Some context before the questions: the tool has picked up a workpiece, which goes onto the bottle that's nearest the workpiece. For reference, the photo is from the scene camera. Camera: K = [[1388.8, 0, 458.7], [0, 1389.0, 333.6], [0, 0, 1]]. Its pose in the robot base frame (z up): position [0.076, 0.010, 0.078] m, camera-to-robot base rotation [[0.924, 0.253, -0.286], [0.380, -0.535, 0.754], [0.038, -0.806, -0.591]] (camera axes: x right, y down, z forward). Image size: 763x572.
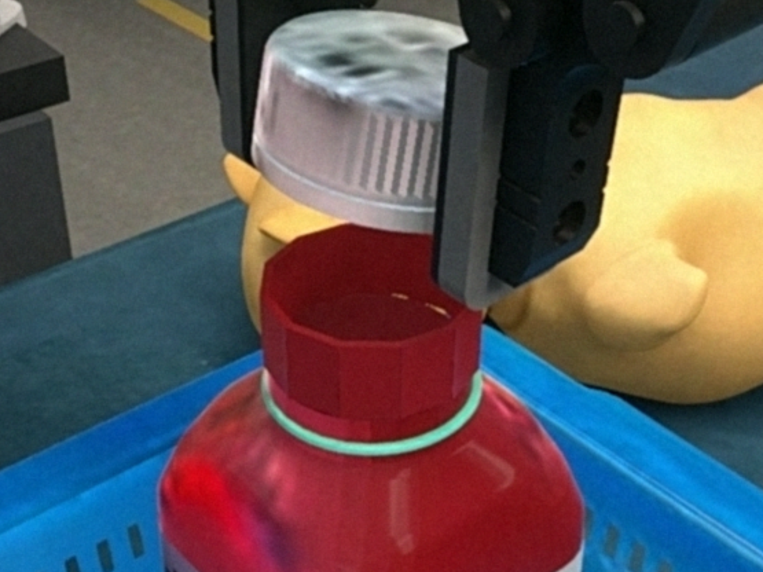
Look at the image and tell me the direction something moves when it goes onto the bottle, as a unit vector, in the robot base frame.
[0.00, 0.00, -1.00]
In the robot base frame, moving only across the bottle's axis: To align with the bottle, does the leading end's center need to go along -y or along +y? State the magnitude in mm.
3.2 mm -y
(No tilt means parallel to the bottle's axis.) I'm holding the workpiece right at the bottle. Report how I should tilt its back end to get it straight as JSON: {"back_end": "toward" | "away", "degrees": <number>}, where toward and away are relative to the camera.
{"back_end": "toward", "degrees": 5}
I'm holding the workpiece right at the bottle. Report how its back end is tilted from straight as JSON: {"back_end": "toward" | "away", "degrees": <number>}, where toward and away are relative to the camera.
{"back_end": "away", "degrees": 5}
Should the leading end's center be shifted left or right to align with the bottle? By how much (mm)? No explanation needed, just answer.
2.6 mm left
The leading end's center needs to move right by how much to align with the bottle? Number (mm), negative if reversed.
-2.6
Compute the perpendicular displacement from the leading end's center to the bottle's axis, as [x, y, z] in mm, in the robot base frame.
[-1.4, -3.2, 0.0]
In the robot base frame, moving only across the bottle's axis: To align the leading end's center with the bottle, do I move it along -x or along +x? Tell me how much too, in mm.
1.4 mm -x
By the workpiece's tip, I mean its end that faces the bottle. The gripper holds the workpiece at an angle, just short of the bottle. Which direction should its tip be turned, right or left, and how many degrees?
Right, 8 degrees
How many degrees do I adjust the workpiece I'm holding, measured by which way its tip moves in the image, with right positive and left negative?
8°
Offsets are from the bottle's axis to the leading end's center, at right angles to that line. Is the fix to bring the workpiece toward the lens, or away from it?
Toward the lens, 2.3 mm.
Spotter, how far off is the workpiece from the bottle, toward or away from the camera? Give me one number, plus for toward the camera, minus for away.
-2.3 mm
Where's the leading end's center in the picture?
(390, 166)
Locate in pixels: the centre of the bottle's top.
(372, 281)
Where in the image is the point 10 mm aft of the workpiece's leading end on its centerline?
(401, 102)
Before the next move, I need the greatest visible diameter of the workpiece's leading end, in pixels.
277
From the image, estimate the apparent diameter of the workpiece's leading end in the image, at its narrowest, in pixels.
115
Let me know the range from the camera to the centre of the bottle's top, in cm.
21.0 cm
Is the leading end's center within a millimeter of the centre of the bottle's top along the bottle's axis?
no
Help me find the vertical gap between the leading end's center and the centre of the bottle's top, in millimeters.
18.4
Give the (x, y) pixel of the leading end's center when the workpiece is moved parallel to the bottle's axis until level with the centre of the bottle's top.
(389, 272)
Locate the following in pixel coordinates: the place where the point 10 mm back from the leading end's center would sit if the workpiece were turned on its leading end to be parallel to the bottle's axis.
(391, 104)
